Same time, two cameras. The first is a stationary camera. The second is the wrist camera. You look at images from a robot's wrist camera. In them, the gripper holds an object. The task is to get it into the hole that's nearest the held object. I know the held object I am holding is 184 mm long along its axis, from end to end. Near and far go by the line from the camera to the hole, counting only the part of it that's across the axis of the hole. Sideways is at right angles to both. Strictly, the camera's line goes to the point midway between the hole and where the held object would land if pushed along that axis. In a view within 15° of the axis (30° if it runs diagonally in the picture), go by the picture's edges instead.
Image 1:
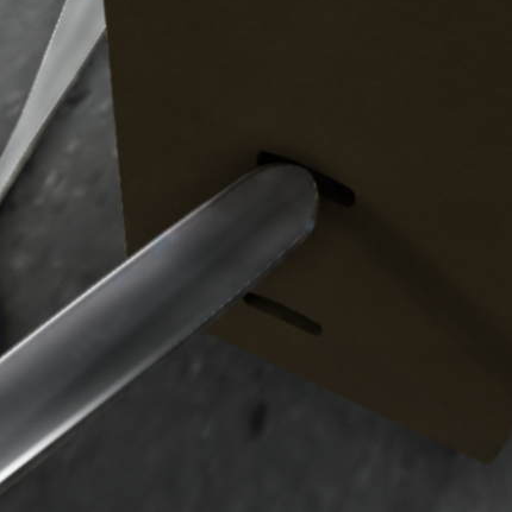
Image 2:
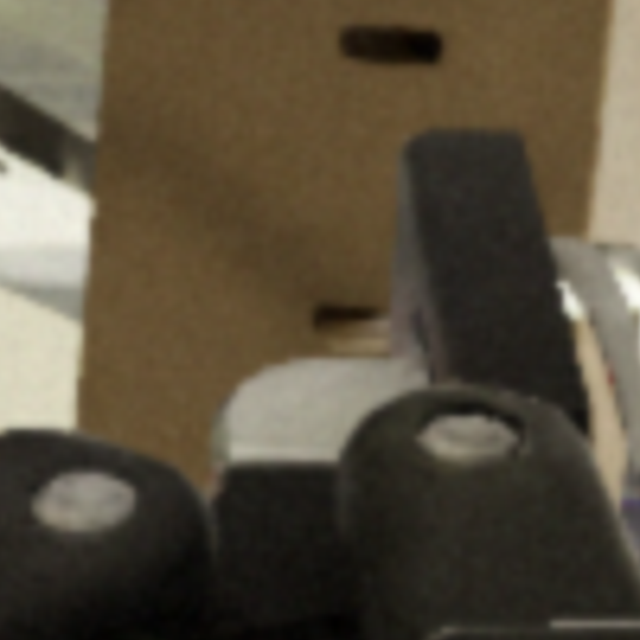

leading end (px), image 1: (309, 175)
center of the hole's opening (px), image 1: (305, 177)
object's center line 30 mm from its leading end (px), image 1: (86, 356)
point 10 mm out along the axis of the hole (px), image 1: (266, 242)
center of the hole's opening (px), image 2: (363, 327)
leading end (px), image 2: (353, 345)
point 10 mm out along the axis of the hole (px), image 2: (340, 334)
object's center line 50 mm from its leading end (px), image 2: (406, 328)
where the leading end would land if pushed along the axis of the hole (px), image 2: (356, 344)
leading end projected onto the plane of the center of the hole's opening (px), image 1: (313, 168)
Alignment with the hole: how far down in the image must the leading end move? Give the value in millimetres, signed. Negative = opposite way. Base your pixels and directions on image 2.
-1.8
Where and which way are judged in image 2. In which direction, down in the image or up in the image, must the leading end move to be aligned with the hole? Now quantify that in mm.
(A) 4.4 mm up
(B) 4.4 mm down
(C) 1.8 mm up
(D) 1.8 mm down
C
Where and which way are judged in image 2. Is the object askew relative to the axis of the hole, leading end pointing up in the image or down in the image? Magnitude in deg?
down, 0.2°
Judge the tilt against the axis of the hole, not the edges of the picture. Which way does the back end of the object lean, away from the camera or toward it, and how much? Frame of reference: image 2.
Toward the camera, 24.1 degrees.
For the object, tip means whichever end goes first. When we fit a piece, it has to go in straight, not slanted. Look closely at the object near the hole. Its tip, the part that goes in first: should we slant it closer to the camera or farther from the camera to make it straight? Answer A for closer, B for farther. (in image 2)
A
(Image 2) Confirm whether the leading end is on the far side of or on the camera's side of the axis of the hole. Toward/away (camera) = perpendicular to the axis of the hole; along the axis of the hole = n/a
far side
